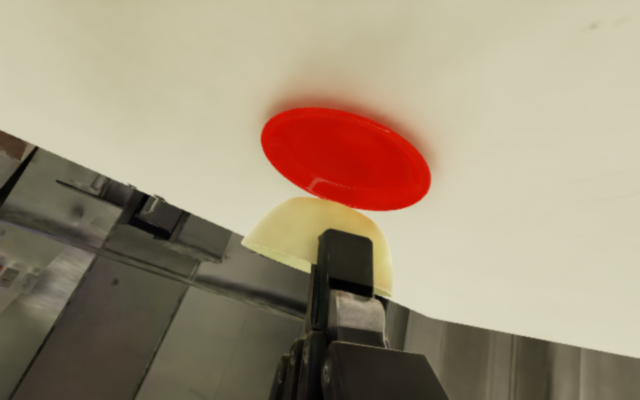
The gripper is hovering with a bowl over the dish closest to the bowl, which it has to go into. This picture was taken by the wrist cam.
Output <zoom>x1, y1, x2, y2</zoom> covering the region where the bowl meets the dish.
<zoom>240, 0, 550, 310</zoom>
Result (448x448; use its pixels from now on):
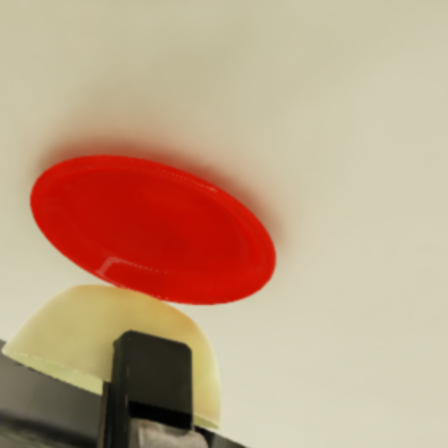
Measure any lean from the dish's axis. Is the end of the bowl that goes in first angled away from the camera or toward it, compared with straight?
toward
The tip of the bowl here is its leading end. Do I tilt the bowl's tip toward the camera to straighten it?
No.
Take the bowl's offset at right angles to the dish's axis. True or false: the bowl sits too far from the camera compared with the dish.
True
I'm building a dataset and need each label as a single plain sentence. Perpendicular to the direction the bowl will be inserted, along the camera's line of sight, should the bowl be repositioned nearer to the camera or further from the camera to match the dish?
It should be repositioned nearer to the camera.
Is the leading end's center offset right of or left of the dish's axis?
right
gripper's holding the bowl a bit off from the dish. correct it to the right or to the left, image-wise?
to the left
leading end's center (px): [139, 303]
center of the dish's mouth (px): [144, 245]
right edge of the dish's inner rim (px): [252, 280]
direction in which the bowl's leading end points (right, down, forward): [0.32, -0.90, 0.28]
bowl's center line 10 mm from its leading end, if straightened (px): [131, 327]
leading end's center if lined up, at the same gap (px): [127, 296]
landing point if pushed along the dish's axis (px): [155, 253]
